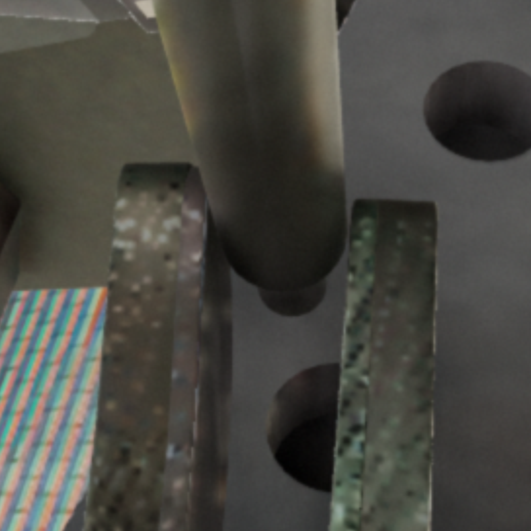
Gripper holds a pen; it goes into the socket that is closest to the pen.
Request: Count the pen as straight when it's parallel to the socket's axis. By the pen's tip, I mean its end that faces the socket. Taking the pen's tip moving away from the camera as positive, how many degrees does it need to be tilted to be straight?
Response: -10°

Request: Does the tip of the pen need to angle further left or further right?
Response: Further left

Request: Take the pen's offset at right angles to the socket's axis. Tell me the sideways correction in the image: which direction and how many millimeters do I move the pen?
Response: Right, 3.6 mm

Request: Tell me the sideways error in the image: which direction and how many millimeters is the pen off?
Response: Left, 3.6 mm

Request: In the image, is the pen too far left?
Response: Yes

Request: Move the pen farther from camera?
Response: No

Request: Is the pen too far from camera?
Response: Yes
